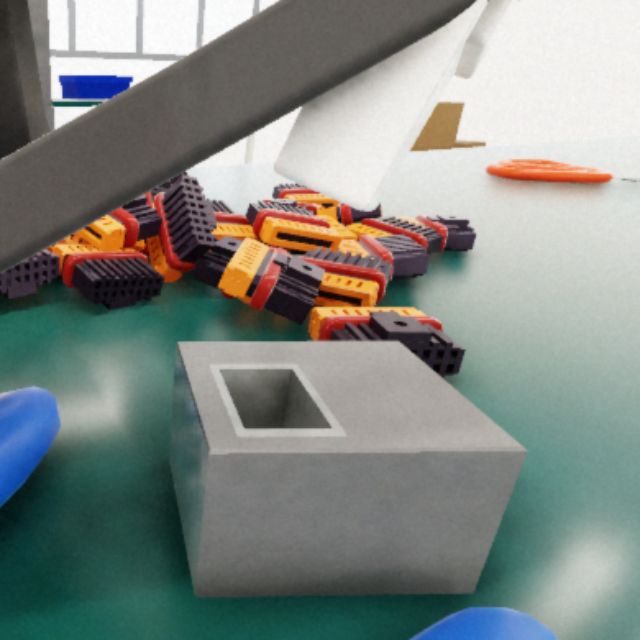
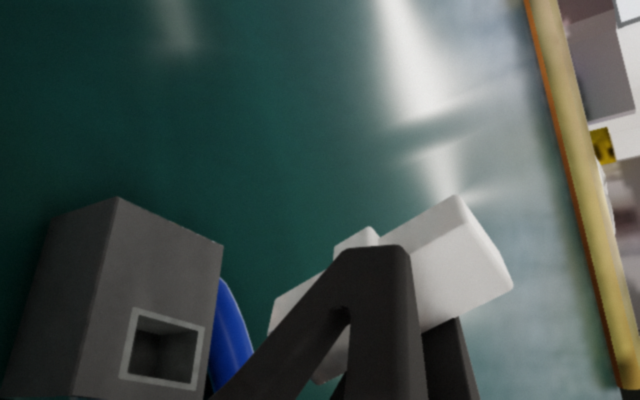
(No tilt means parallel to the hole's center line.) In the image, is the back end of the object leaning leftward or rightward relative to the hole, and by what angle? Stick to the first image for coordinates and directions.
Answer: Rightward, 20°
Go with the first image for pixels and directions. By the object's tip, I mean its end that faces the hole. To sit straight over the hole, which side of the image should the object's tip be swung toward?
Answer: Right
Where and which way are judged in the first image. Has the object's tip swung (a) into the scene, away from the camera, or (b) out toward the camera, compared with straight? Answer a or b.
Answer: b
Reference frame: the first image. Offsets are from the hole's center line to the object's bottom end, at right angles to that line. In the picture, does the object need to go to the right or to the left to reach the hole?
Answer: It needs to go to the left.
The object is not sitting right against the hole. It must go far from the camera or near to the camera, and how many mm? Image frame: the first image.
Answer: Far from the camera, by 6.4 mm.
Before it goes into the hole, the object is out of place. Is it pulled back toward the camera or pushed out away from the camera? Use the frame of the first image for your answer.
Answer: Pulled back
